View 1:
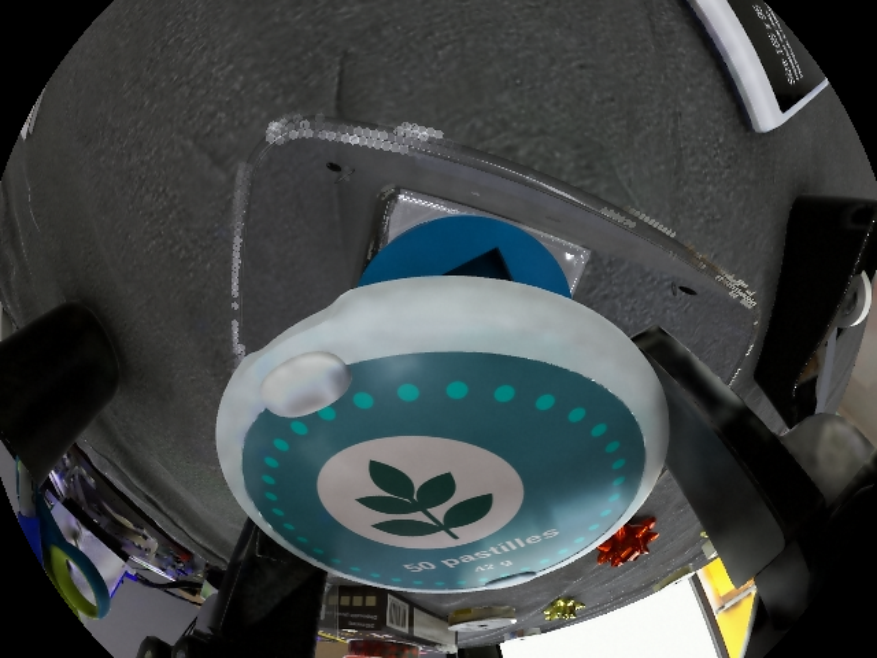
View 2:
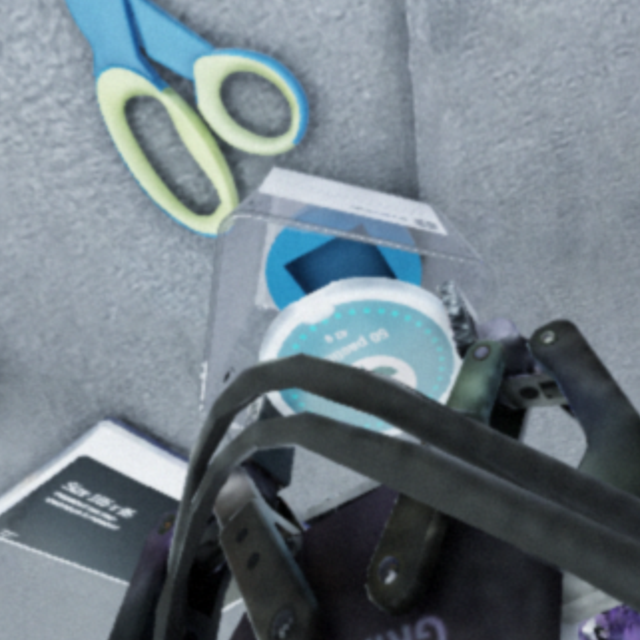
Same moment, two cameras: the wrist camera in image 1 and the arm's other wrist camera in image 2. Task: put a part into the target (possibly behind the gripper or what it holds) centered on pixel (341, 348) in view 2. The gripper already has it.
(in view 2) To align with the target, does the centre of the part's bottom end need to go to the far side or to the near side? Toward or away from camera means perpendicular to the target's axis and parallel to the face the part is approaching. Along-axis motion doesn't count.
Near side
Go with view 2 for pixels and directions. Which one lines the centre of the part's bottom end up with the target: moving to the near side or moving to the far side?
Near side
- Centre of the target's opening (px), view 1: (492,471)
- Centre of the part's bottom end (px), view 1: (444,503)
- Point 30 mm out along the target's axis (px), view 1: (516,623)
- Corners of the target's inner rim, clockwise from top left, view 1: (260,129), (762,317), (565,562), (269,527)
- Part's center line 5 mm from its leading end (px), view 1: (445,528)
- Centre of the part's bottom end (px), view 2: (366,363)
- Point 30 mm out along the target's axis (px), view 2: (340,406)
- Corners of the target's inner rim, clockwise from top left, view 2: (226,212), (495,270), (420,441), (201,420)
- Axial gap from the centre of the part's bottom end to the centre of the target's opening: 8.0 mm
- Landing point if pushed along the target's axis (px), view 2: (365,349)
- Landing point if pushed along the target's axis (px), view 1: (443,468)
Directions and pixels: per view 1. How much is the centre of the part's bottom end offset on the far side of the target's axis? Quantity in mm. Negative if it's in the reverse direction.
-2.5
